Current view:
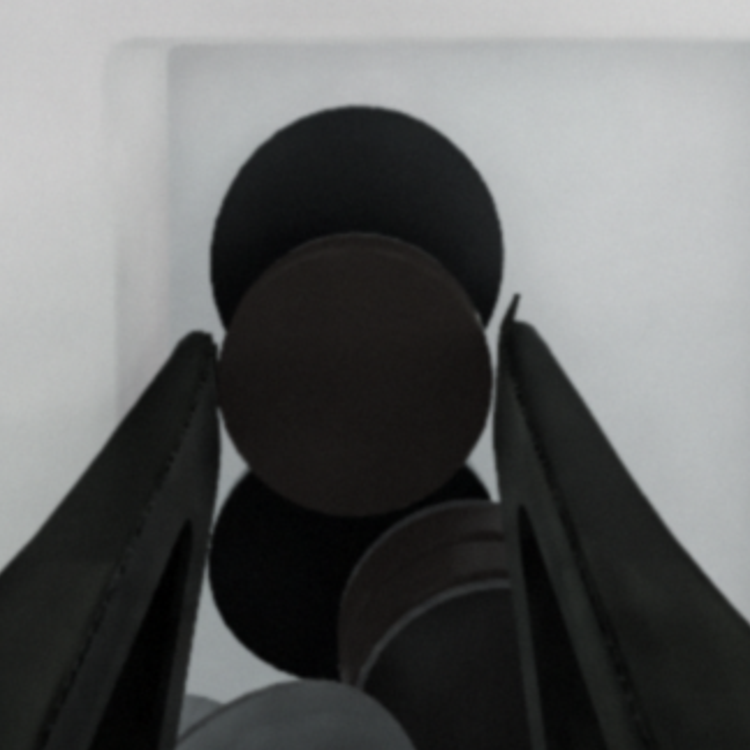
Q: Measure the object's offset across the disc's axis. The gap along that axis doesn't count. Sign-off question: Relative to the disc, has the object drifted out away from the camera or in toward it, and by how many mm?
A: Out away from the camera, 12.1 mm
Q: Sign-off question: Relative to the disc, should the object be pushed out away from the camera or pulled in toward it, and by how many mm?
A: In toward the camera, 12.1 mm
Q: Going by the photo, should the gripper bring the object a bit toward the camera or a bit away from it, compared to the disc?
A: A bit toward the camera, 12.1 mm.
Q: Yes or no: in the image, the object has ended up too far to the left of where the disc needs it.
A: Yes
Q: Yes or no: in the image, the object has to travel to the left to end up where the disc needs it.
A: No
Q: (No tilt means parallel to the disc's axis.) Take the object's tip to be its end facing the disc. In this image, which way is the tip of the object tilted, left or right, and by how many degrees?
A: Right, 5 degrees
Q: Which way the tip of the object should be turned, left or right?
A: It should be turned to the left.
